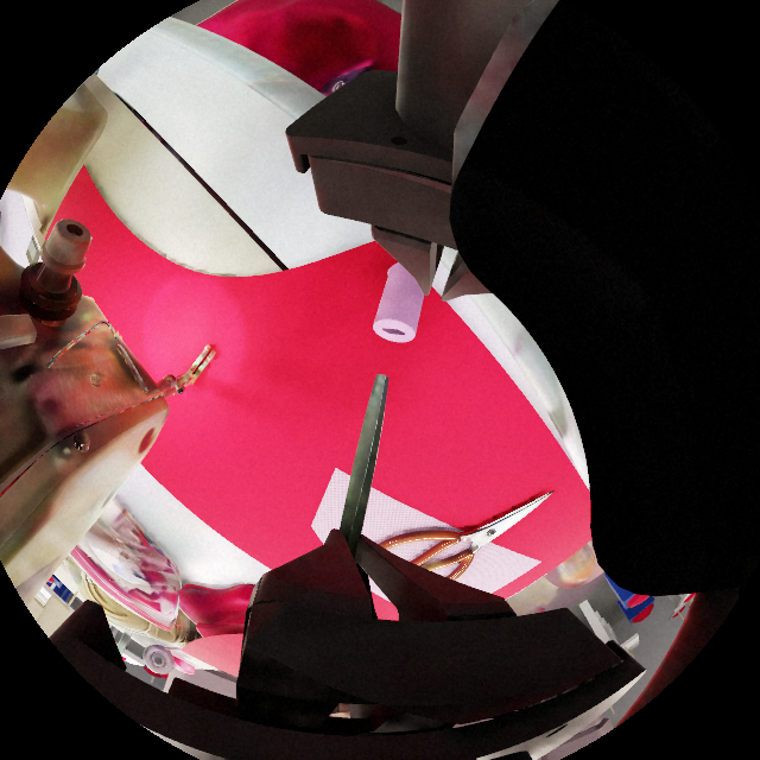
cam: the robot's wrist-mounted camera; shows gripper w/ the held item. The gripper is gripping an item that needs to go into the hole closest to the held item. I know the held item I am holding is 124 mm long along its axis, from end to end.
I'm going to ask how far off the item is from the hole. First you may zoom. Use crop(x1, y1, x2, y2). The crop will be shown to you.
crop(300, 320, 460, 480)
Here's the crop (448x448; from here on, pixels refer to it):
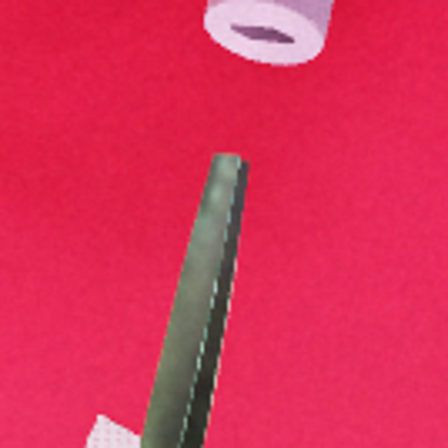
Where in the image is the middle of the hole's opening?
[263, 34]
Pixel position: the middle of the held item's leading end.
[232, 157]
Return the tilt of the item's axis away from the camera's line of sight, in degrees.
56°
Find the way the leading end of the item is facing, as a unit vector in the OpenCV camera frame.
[0.17, -0.82, 0.54]
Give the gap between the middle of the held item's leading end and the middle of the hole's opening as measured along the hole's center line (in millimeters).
23.7 mm
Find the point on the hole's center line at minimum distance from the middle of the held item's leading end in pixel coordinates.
[233, 147]
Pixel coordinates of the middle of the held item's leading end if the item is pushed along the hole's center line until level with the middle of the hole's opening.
[261, 46]
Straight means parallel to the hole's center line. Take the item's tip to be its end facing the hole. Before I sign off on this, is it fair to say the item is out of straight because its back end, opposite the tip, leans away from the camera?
No
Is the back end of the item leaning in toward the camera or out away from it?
toward
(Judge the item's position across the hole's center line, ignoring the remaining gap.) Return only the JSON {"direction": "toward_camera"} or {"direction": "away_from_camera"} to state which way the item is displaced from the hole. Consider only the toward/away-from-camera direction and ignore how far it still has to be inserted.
{"direction": "away_from_camera"}
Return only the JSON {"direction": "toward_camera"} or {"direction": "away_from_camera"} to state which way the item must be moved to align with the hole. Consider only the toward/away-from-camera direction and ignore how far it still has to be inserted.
{"direction": "toward_camera"}
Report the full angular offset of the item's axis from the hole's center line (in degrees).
14°
